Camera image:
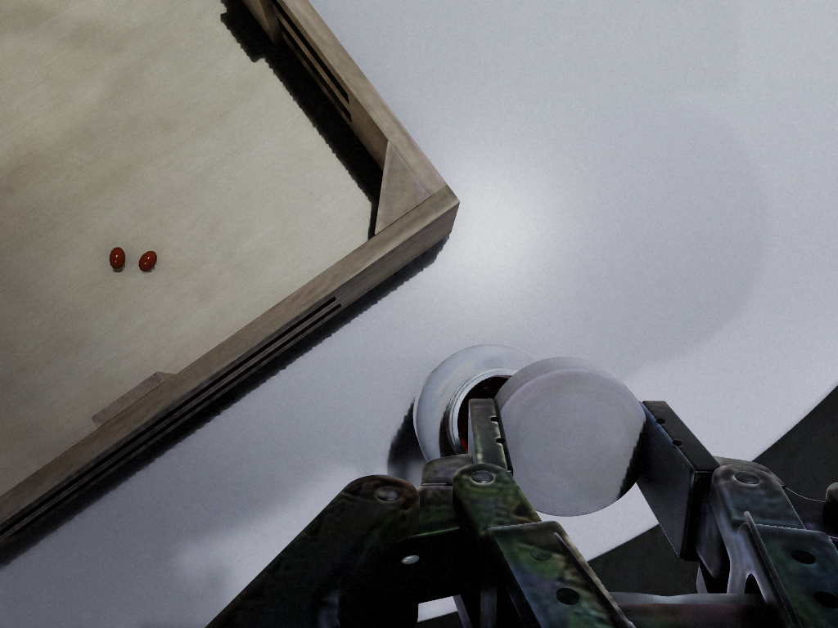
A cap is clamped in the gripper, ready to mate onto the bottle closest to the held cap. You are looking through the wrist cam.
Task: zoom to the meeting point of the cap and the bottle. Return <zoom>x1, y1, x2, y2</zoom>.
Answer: <zoom>350, 280, 660, 590</zoom>
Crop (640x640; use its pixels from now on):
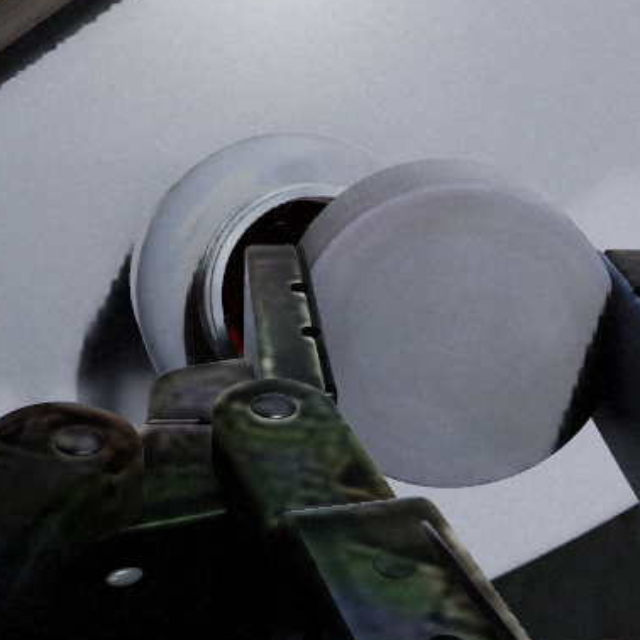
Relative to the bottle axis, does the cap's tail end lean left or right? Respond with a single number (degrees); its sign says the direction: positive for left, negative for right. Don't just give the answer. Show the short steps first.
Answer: Leading end at (437, 306)
10 mm back along its center line: (454, 338)
If it were straight, that would be at (458, 310)
The difference has a component of 3.5 px left
At about 8.22 px/mm, that's 3.5 / 8.22 = 0.4 mm
Its tail end leans asin(0.4 / 10) = 2° that way, so its leading end points right
Answer: 2
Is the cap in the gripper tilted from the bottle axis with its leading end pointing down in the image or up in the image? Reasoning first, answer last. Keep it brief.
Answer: Leading end at (437, 306)
10 mm back along its center line: (454, 338)
If it were straight, that would be at (458, 310)
The difference has a component of 28.3 px down in the image
At about 8.39 px/mm, that's 28.3 / 8.39 = 3.4 mm
Its tail end leans asin(3.4 / 10) = 20° that way, so its leading end points up in the image
Answer: up
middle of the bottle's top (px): (320, 296)
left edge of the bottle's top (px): (209, 296)
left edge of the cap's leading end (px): (281, 304)
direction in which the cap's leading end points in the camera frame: [0.01, -0.21, 0.98]
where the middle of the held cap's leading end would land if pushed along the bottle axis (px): (377, 294)
